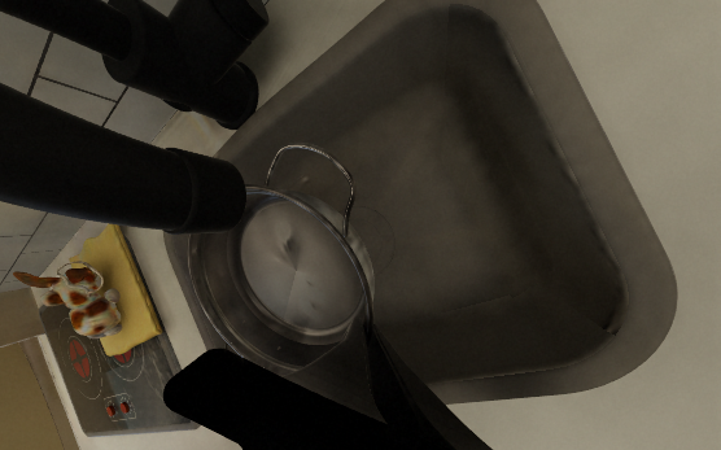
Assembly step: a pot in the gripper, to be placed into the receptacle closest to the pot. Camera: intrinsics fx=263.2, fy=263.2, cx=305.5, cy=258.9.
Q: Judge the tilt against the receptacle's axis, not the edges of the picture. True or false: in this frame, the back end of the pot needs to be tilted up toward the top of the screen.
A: True
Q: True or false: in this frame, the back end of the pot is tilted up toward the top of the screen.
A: False
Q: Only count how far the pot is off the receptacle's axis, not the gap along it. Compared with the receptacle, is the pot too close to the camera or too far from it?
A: Too far
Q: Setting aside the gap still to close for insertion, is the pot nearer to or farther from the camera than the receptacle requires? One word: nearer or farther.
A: farther
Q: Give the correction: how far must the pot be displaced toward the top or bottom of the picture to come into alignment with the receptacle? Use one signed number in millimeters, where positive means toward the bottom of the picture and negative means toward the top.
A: -3 mm
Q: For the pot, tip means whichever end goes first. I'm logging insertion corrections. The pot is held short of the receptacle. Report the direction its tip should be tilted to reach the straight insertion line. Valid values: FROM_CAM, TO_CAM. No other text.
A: FROM_CAM
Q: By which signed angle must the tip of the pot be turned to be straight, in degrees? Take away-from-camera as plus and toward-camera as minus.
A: +5°
